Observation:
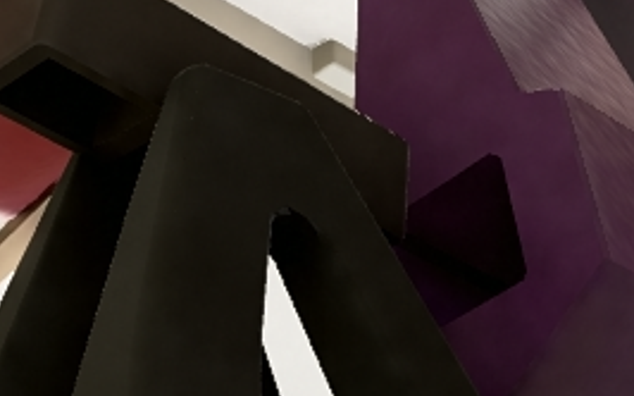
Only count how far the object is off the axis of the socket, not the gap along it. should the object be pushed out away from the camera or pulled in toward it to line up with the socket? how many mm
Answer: pulled in toward the camera, 3.4 mm

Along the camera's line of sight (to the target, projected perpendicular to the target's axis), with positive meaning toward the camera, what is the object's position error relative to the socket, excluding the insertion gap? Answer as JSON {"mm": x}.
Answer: {"mm": -3.4}

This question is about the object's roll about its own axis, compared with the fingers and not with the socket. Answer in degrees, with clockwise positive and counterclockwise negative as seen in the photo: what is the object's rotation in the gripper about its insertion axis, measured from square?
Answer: +8°

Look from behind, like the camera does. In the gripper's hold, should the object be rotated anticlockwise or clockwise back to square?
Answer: It should be rotated anticlockwise by 8 degrees.

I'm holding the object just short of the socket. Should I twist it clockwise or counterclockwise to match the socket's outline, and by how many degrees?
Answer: Counterclockwise, 12 degrees.

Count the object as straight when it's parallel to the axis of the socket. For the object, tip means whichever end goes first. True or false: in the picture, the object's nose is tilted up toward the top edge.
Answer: False

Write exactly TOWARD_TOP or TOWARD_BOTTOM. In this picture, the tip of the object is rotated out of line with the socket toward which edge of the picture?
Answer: TOWARD_BOTTOM
